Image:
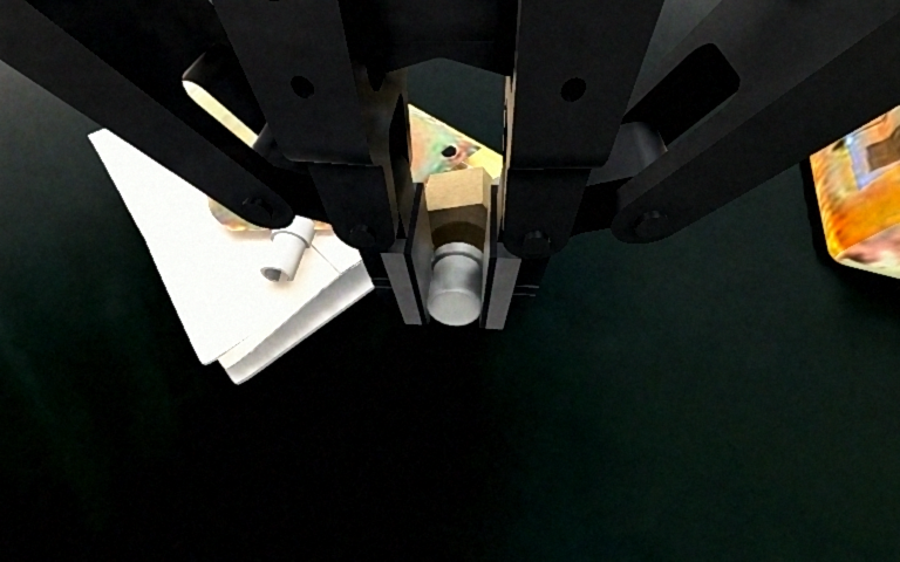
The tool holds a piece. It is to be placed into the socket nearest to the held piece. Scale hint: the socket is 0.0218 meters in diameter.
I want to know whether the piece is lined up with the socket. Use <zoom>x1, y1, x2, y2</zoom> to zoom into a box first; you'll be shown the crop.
<zoom>380, 210, 520, 350</zoom>
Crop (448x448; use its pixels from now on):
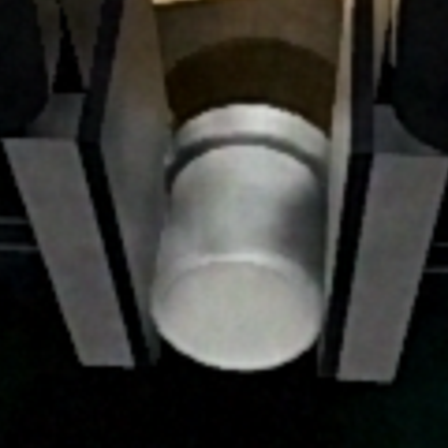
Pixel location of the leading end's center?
(251, 178)
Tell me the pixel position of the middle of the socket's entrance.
(256, 133)
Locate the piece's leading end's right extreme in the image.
(344, 187)
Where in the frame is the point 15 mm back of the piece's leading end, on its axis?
(240, 284)
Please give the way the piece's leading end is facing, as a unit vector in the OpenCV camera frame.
[0.09, -0.66, 0.75]
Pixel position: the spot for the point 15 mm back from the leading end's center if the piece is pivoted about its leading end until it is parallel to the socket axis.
(241, 282)
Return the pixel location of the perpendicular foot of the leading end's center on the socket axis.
(254, 150)
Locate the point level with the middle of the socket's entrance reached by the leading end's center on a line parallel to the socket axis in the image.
(253, 161)
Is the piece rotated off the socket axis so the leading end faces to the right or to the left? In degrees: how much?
right, 0.5°
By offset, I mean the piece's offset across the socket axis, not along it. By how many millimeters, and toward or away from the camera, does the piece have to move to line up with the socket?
3.5 mm toward the camera.
